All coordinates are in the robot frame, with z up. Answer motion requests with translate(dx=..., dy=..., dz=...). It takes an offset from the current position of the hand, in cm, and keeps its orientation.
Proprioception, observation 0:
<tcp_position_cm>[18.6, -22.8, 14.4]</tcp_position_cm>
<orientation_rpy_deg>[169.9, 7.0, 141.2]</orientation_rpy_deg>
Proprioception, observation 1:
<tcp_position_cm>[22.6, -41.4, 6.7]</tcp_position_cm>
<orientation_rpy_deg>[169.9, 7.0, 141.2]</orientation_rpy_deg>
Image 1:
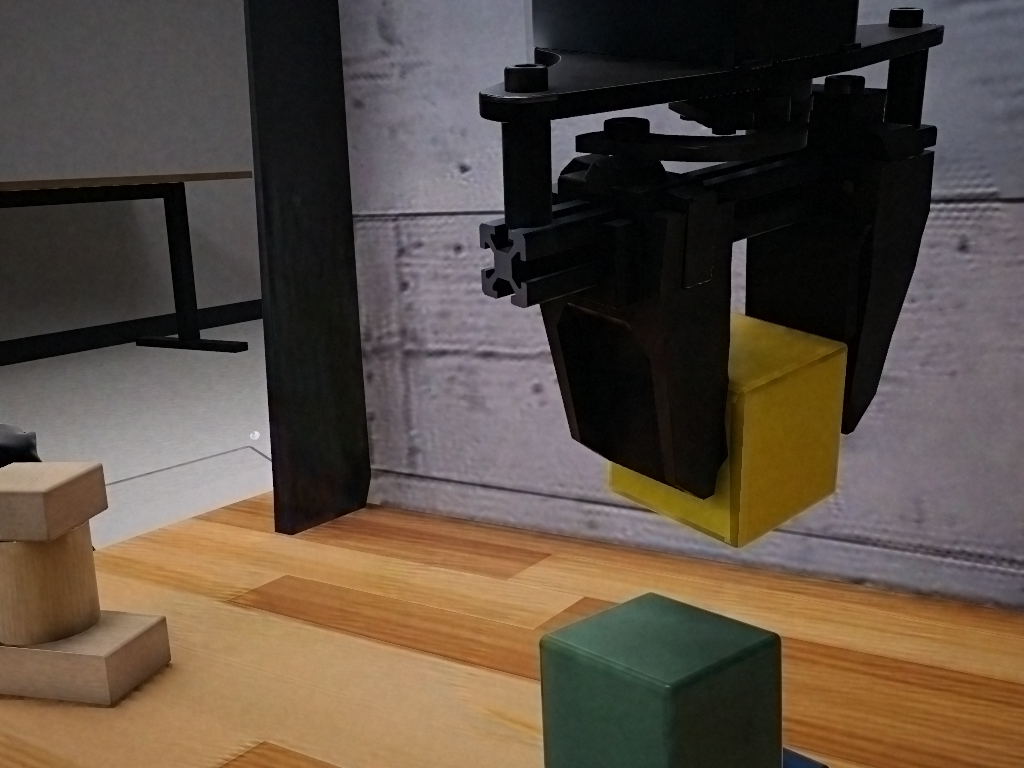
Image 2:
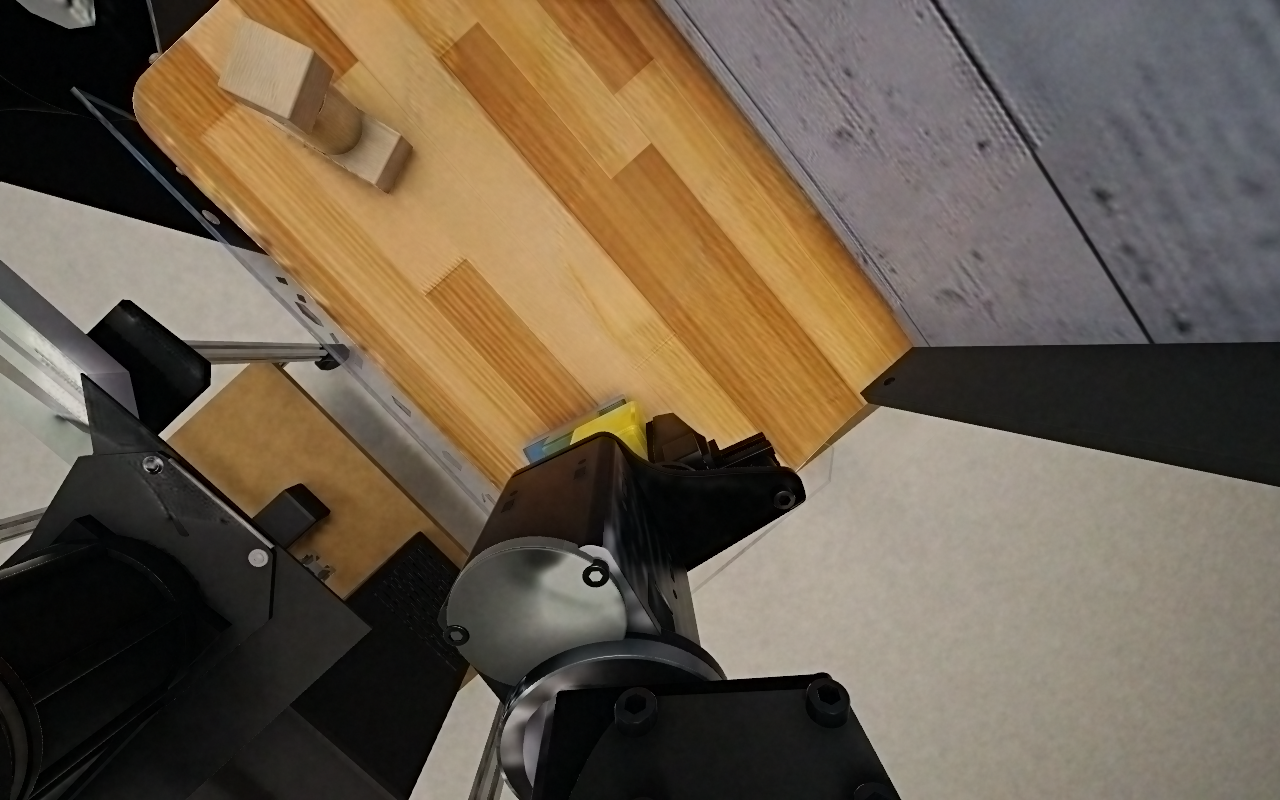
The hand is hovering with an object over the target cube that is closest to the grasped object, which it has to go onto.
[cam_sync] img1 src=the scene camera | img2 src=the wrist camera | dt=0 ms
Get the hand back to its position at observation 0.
translate(dx=-4.0, dy=18.6, dz=7.7)
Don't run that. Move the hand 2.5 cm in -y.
translate(dx=0.0, dy=-2.5, dz=0.0)
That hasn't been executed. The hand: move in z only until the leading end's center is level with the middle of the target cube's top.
translate(dx=0.0, dy=0.0, dz=-1.9)
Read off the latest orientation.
[169.9, 7.0, 141.2]
